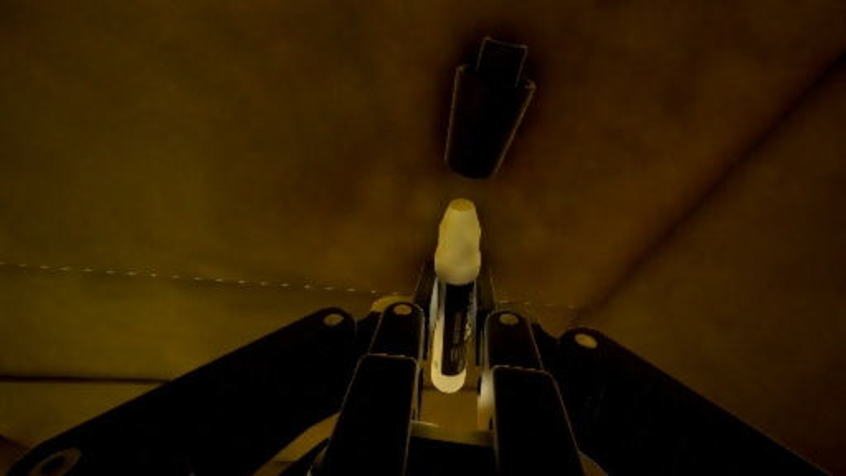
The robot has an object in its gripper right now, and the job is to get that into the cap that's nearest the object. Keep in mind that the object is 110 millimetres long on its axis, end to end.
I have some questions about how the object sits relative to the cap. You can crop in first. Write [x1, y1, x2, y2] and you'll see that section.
[400, 100, 590, 290]
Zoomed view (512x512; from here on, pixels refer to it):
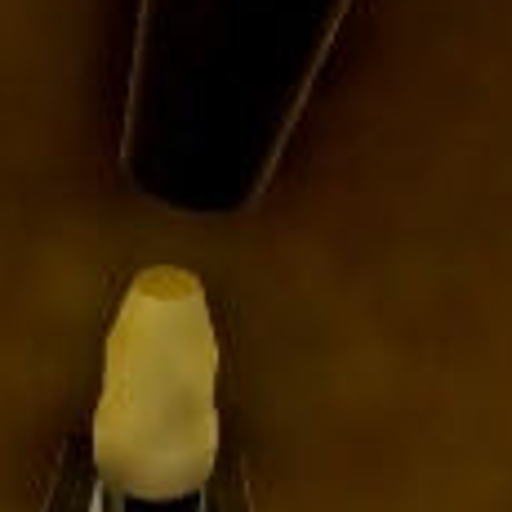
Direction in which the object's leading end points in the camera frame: [-0.01, -0.80, -0.60]
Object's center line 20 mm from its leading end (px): [156, 410]
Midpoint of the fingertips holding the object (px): [148, 498]
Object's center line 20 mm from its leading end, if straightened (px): [131, 403]
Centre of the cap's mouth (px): [190, 174]
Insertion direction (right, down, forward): [0.16, -0.75, -0.64]
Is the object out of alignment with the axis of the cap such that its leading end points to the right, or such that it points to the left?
Left
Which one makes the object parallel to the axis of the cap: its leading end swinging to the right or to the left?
Right
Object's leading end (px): [166, 282]
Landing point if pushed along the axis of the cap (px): [200, 168]
